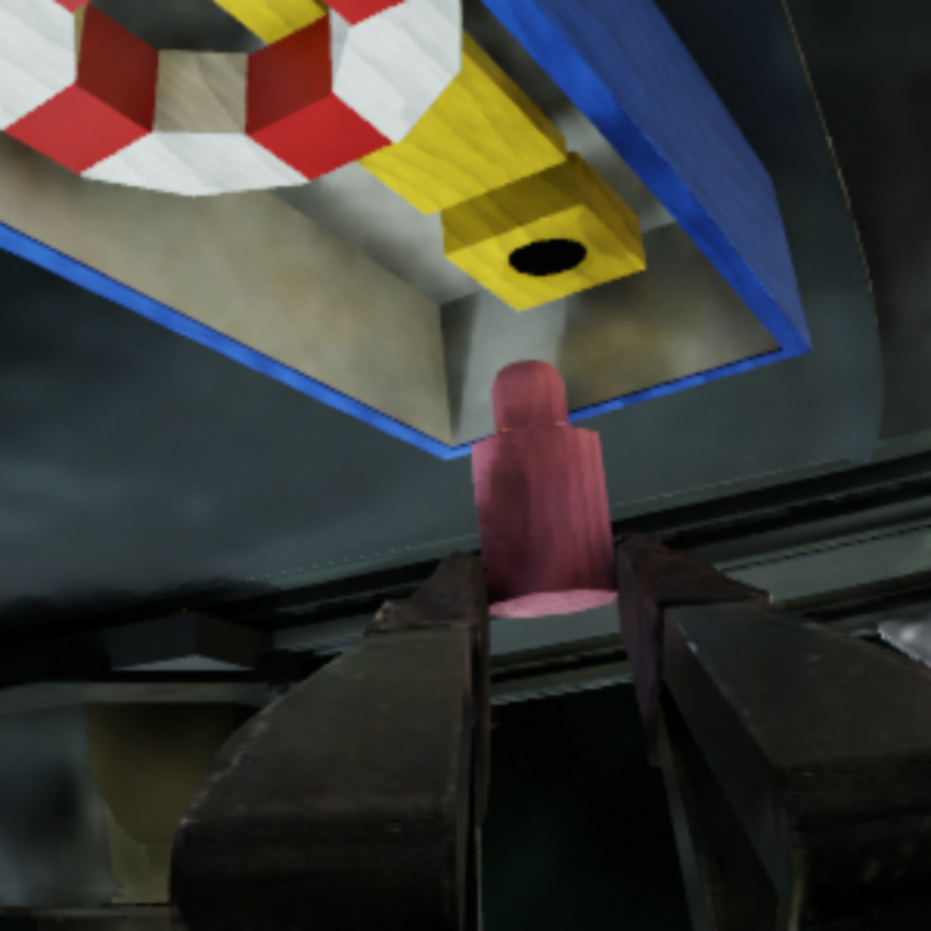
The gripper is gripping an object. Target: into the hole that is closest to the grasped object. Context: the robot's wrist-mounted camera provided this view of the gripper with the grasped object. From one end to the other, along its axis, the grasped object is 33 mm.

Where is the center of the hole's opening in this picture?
(548, 262)
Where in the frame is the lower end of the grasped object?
(525, 369)
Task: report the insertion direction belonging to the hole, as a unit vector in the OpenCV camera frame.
[-0.12, -0.94, 0.33]
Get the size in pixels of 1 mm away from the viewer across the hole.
3.4
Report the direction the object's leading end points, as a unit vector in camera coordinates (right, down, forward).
[-0.11, -0.96, 0.27]
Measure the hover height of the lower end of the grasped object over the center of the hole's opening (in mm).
16.1 mm
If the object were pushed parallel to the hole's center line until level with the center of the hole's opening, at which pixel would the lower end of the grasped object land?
(512, 269)
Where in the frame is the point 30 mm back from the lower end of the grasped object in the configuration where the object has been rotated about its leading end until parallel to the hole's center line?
(551, 579)
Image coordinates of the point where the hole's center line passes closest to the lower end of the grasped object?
(562, 363)
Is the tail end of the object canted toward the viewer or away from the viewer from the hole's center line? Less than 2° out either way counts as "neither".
Away
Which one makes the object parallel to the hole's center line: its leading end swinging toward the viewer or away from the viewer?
Away
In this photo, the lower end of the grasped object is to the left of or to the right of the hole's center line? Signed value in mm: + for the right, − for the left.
-5.2
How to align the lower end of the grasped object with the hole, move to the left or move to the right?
Right
